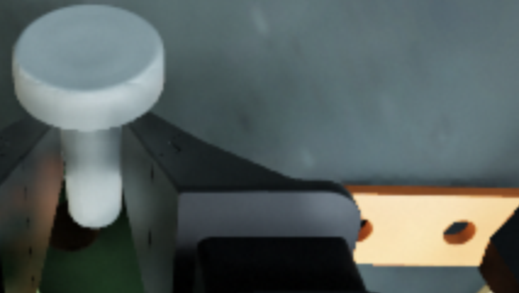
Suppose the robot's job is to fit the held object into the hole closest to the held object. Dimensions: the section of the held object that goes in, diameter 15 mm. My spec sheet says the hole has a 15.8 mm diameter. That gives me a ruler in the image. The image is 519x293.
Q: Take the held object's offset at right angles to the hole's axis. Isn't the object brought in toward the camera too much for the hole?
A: No

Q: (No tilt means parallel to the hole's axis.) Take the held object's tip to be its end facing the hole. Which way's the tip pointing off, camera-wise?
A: Toward the camera.

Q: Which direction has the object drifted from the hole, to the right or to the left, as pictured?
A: It has drifted to the right.

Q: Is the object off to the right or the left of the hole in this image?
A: The right
